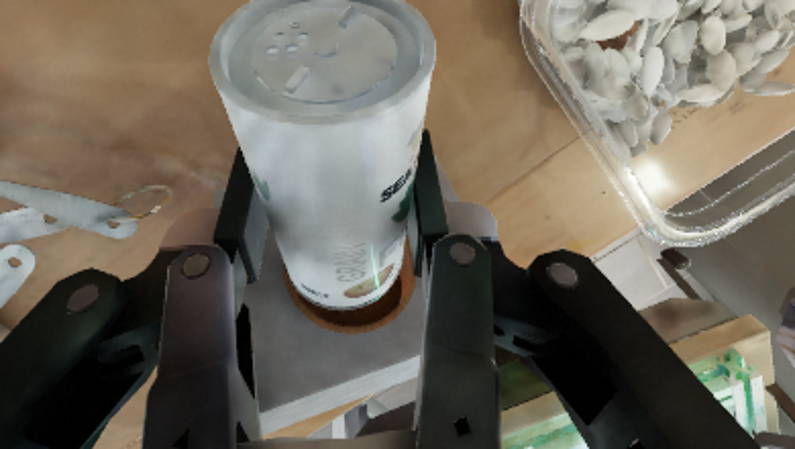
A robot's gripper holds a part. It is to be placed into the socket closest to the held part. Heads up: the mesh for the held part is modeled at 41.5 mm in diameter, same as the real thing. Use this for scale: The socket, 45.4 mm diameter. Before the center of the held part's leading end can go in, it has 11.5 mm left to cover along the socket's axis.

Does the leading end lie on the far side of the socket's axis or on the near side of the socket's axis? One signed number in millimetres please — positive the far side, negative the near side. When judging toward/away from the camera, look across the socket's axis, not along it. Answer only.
-1.3
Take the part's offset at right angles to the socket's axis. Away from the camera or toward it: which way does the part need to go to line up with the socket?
away
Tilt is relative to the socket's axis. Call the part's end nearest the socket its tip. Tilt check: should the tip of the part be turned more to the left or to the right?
left
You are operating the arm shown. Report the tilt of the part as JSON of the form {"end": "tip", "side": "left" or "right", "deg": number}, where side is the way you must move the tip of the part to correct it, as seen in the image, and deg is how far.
{"end": "tip", "side": "left", "deg": 7}
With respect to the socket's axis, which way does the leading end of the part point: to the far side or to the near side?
Far side
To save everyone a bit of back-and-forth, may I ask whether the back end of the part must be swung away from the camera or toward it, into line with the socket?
Away
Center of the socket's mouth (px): (351, 261)
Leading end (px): (344, 248)
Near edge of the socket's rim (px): (337, 325)
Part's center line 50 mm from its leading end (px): (336, 166)
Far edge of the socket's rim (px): (362, 209)
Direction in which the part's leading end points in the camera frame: [-0.01, 0.66, 0.75]
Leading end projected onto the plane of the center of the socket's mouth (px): (341, 262)
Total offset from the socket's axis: 3.7 mm
